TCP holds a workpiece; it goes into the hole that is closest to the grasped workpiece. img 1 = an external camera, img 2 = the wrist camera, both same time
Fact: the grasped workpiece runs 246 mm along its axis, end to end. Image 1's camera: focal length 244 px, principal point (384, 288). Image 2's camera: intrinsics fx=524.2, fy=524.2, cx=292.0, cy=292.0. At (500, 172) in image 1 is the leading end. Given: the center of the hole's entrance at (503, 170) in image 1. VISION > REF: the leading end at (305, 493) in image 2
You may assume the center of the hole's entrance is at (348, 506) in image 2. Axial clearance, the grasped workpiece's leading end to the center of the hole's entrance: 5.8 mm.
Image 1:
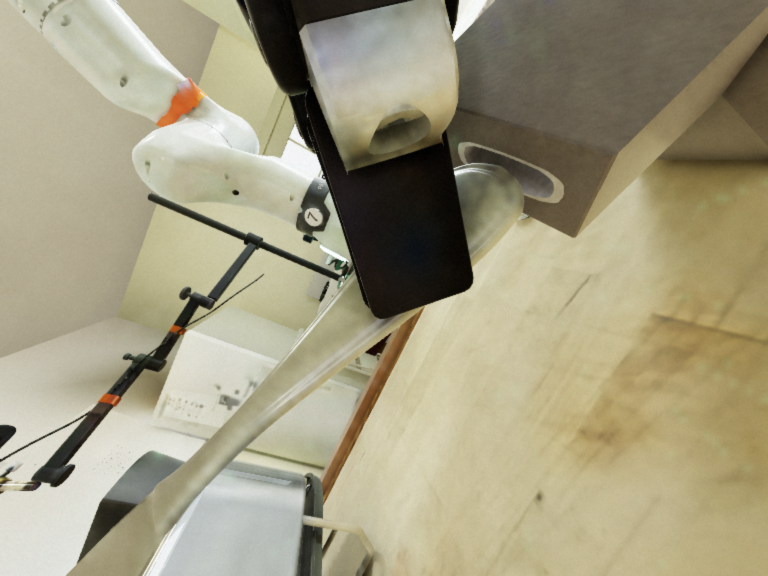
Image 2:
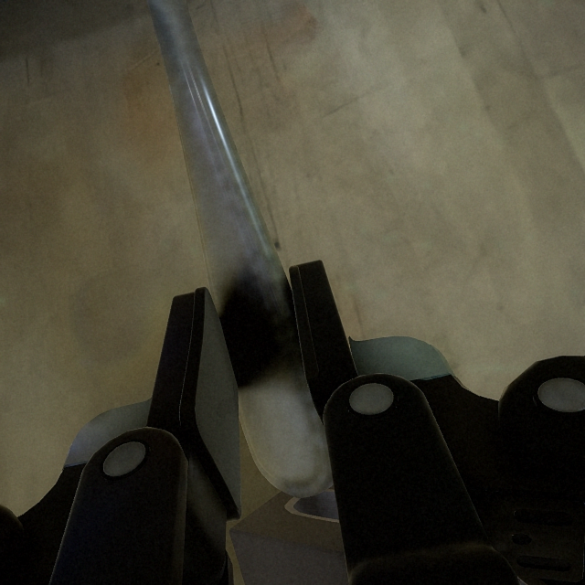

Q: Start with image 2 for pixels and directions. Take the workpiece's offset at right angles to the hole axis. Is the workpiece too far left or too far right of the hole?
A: left
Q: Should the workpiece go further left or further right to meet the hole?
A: right
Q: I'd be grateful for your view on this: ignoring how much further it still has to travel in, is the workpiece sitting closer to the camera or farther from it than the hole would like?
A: closer
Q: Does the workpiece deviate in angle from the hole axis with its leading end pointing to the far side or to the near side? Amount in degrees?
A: Near side, 1°
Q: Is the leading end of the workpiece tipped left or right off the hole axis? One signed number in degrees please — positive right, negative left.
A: 0
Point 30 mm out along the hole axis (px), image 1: (423, 250)
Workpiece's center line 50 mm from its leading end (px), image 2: (233, 244)
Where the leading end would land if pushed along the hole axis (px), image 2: (314, 521)
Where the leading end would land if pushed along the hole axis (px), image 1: (517, 154)
